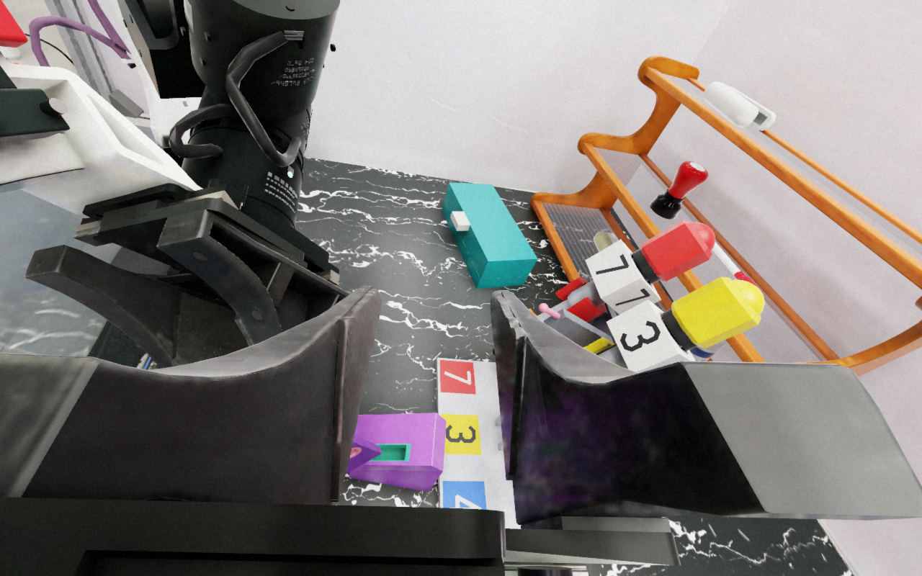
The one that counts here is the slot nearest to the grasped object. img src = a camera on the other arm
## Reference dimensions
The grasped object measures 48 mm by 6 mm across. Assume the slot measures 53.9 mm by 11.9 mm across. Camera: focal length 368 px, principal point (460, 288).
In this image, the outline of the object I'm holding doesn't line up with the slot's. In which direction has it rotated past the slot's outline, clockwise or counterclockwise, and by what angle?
Counterclockwise, 28°.
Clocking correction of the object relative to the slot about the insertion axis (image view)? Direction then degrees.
CW 28 deg
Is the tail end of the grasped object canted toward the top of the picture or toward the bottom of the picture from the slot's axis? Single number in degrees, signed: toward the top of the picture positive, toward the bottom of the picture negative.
0
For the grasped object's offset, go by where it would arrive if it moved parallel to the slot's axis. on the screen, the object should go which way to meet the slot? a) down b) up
b
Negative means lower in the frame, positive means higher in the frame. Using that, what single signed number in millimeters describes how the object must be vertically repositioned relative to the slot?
+14.3 mm
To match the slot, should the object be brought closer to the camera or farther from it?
Farther
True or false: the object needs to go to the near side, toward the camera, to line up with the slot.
False
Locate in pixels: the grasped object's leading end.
(353, 465)
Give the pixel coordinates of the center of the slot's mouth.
(376, 452)
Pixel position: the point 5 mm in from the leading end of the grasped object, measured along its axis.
(349, 464)
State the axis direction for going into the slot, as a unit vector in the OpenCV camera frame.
[0.26, 0.54, 0.80]
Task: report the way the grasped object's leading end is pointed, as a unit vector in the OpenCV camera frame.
[0.26, 0.54, 0.80]
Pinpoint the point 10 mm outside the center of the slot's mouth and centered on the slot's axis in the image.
(370, 450)
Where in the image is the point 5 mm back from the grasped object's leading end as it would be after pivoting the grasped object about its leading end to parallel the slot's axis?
(349, 464)
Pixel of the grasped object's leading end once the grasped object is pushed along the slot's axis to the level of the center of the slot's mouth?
(373, 471)
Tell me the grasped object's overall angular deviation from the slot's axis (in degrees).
0 degrees
